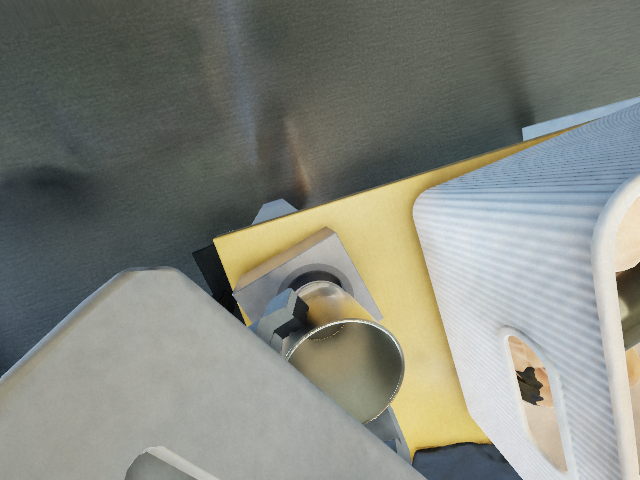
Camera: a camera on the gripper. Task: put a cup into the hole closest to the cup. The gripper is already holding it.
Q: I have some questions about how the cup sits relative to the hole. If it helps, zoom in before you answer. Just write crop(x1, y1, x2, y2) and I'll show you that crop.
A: crop(220, 250, 420, 450)
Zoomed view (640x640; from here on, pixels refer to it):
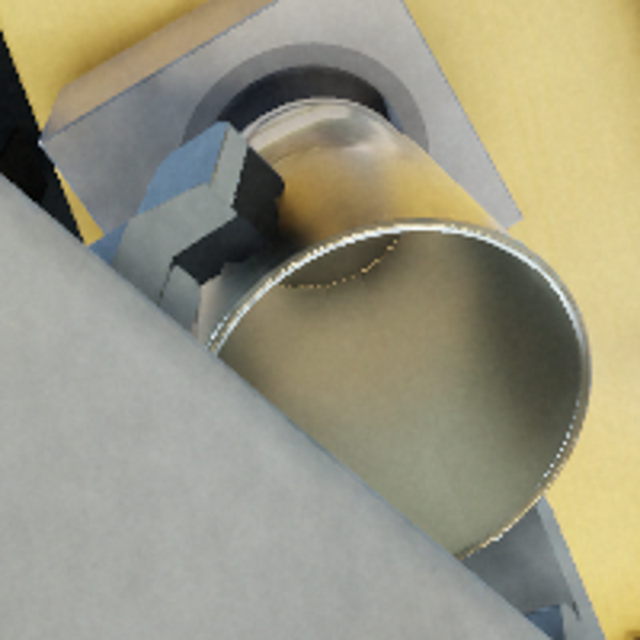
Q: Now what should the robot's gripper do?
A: Swing the cup's back end 3 deg toward the viewer, pivoting on its leading end. Then slide it straight in.
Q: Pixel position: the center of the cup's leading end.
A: (314, 191)
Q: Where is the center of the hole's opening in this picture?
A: (306, 166)
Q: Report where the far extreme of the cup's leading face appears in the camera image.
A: (346, 273)
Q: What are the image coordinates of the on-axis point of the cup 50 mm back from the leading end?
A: (365, 325)
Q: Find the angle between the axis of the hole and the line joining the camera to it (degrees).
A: 25 deg
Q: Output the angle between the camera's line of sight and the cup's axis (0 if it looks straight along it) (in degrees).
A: 29 deg
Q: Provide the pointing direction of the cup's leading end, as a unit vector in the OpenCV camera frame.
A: [-0.18, -0.21, 0.96]
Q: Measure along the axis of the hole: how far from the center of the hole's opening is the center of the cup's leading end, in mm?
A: 13.6 mm
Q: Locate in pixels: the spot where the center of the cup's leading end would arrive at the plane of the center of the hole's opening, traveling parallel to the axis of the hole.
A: (305, 168)
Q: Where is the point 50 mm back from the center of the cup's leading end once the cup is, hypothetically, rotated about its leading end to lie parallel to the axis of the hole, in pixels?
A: (362, 313)
